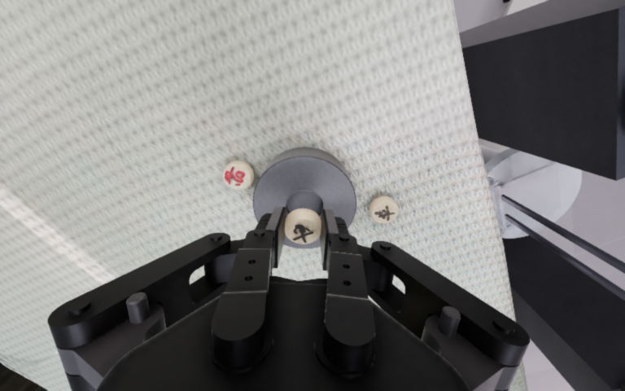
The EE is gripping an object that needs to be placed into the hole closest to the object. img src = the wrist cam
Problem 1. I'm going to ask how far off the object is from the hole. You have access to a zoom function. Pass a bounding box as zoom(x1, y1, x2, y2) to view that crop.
zoom(260, 150, 360, 250)
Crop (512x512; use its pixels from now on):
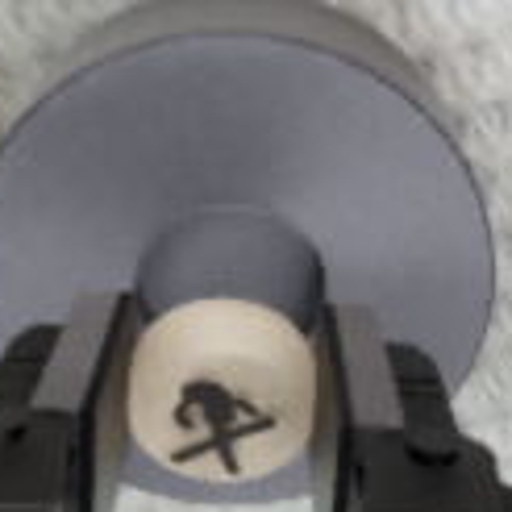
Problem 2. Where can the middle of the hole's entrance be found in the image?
[230, 290]
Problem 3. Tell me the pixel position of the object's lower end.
[224, 363]
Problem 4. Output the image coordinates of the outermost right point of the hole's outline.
[325, 296]
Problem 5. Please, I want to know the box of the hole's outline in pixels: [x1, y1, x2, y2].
[134, 201, 325, 372]
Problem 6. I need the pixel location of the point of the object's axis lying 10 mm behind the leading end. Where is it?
[220, 417]
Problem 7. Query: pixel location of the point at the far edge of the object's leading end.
[219, 426]
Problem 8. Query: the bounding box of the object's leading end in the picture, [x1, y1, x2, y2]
[134, 293, 314, 426]
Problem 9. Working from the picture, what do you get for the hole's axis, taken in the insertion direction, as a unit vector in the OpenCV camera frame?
[0.00, -0.41, 0.91]
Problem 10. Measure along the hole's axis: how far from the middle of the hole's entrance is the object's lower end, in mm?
30.3 mm
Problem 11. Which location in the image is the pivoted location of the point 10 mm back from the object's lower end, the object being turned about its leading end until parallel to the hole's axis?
[221, 403]
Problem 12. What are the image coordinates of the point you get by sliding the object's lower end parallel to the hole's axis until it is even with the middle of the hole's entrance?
[231, 263]
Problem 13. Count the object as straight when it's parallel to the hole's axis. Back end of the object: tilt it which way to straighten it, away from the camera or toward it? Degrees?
Toward the camera, 12°
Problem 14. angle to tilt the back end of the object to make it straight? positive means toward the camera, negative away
+12°
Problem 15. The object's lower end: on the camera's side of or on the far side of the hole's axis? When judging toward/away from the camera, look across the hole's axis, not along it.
camera's side
